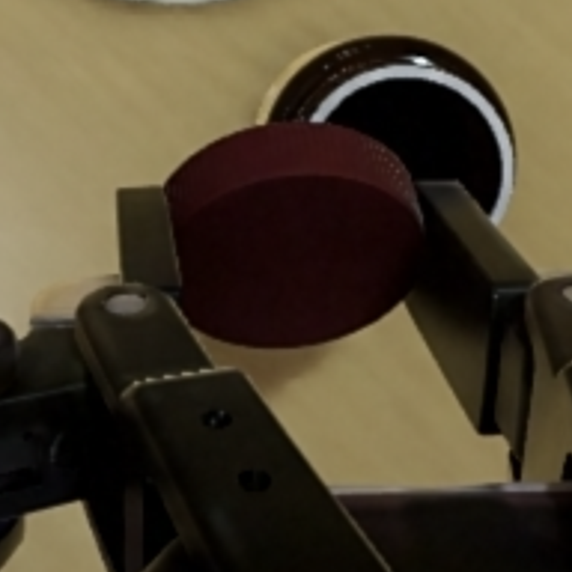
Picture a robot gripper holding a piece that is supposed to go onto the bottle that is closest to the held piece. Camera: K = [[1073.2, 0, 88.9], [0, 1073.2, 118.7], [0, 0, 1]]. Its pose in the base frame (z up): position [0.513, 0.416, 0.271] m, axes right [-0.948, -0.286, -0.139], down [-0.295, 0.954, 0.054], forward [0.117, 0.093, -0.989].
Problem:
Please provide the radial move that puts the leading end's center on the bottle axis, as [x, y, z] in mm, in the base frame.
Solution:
[-18.0, -12.0, 0.0]
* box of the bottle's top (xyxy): [297, 65, 514, 275]
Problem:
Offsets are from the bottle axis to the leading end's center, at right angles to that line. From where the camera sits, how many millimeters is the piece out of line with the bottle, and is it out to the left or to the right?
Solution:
20.7 mm, to the left
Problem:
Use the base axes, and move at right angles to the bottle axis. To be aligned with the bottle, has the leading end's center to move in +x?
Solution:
no
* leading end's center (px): (281, 217)
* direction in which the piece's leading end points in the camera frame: [-0.01, -0.66, 0.75]
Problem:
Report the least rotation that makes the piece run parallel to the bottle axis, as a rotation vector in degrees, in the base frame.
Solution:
[34, 18, 0]
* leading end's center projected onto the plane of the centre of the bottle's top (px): (278, 206)
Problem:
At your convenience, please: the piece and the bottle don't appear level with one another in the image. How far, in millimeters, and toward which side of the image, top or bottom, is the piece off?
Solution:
Toward the bottom, 6.3 mm
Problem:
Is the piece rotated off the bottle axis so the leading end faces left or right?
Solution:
left
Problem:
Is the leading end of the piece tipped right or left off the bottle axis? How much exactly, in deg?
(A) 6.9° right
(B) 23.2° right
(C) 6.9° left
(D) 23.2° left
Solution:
C
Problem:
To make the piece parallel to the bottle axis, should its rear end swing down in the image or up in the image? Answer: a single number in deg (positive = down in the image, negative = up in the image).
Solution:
-38.1
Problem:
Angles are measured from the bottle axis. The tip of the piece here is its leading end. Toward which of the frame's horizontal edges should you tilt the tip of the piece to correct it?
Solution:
Toward the bottom edge
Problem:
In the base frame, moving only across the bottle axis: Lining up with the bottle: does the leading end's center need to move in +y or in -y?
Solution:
-y
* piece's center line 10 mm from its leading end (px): (291, 266)
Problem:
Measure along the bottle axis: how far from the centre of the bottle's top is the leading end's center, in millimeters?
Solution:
Unclear when looking along the axis: roughly 0 to 19 mm. A side view would settle it.
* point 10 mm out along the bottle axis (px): (414, 178)
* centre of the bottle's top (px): (404, 171)
